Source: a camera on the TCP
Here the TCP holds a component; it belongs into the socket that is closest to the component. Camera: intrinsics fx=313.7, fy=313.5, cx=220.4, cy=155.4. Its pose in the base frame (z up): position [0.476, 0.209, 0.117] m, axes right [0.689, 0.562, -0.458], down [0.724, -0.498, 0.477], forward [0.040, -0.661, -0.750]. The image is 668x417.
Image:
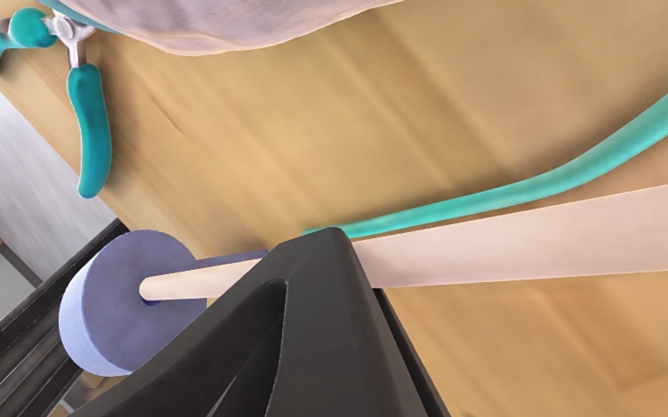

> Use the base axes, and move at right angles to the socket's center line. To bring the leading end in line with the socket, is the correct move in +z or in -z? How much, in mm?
-z, 4.8 mm
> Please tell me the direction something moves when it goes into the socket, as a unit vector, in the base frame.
[0.00, -1.00, 0.00]
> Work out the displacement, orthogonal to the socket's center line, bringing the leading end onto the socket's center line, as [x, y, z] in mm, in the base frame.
[4.6, 0.0, -4.8]
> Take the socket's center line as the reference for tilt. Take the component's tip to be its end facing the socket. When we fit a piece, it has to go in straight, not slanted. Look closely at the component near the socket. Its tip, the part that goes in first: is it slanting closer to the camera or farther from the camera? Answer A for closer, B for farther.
B
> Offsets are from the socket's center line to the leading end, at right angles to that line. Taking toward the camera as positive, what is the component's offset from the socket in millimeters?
6.3 mm
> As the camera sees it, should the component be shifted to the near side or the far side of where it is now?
the far side
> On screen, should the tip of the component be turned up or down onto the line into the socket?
down
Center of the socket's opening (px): (151, 292)
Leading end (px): (145, 288)
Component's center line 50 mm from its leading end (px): (231, 278)
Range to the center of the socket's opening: 13.9 cm
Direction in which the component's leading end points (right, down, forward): [-0.60, 0.36, 0.71]
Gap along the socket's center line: 9.8 mm
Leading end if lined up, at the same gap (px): (162, 287)
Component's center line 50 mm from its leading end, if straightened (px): (223, 247)
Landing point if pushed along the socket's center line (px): (135, 294)
